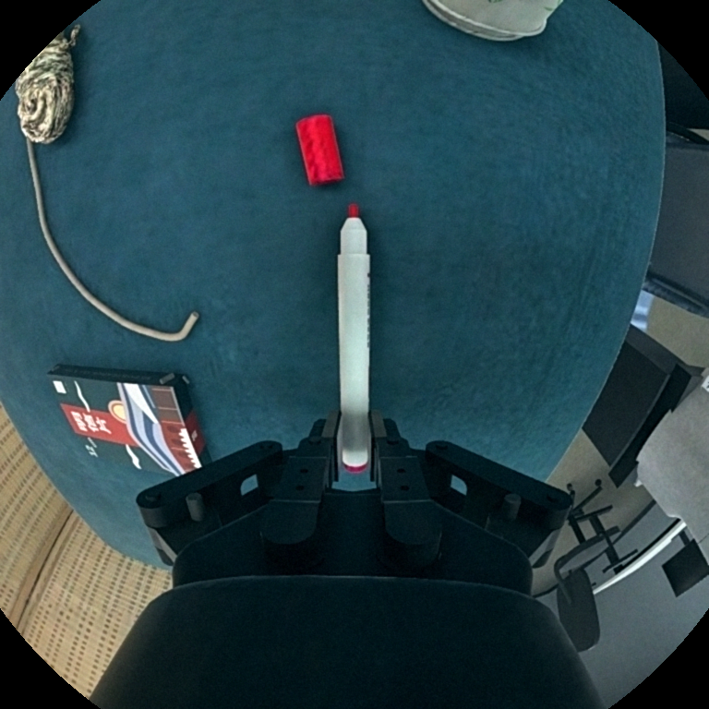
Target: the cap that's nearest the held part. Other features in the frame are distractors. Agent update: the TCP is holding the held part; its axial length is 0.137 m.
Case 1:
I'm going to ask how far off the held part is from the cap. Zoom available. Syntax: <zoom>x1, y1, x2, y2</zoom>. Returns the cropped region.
<zoom>300, 170, 410, 280</zoom>
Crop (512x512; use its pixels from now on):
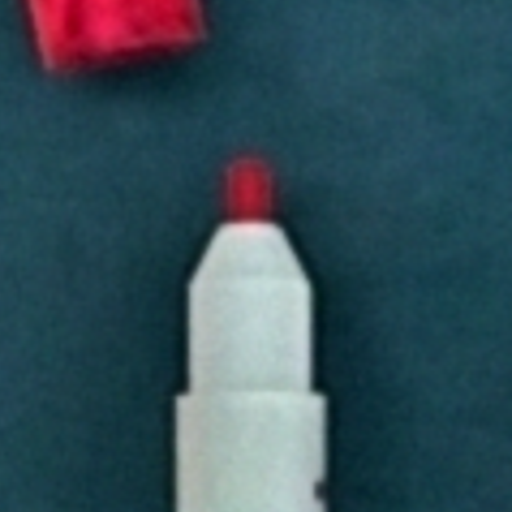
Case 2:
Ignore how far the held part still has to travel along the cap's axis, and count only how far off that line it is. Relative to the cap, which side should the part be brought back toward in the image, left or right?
Left
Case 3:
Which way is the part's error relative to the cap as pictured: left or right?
Right
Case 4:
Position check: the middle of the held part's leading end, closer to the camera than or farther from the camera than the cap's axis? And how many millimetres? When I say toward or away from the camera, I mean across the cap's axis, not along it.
Hard to tell from this view: probably between 5.0 mm closer and 18.0 mm farther. A closer look or another angle would help.
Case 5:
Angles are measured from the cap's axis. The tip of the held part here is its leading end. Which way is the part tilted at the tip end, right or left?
Right
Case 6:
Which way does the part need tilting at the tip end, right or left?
Left
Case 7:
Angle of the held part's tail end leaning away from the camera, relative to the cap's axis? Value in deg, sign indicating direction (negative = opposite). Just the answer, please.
-15
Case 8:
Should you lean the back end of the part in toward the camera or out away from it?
away
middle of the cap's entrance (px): [126, 55]
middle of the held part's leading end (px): [248, 160]
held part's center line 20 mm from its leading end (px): [250, 355]
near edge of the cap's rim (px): [123, 51]
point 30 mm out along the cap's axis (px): [189, 340]
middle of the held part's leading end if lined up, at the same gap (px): [154, 180]
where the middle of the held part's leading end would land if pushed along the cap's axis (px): [222, 36]
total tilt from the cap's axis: 18°
